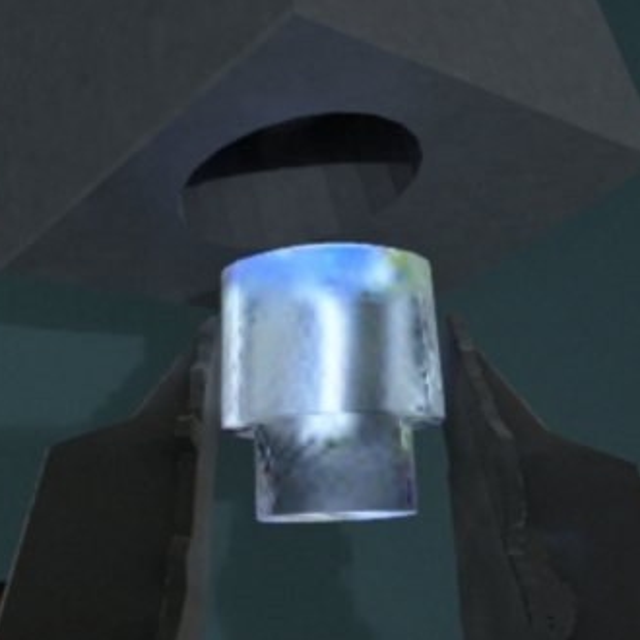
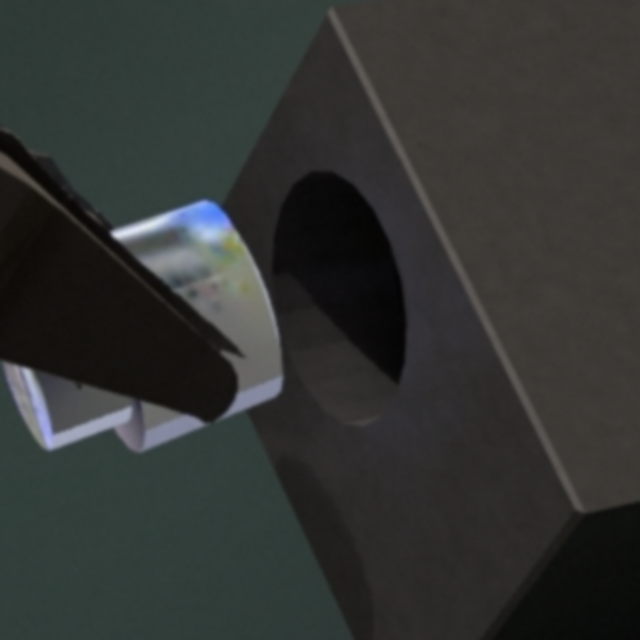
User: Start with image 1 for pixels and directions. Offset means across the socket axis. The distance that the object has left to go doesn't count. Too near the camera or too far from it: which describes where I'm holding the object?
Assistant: Too near the camera.
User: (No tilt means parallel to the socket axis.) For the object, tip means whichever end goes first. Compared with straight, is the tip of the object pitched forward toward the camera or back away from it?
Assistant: The tip is pitched forward toward the camera.
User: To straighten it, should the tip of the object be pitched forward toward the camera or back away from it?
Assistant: The tip should be pitched back away from the camera.
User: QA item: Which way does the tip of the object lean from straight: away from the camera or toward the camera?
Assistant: The tip leans 12° toward the camera.
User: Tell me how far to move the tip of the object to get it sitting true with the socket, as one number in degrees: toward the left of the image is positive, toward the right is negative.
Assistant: 12°
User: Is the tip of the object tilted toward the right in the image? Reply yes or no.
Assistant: yes
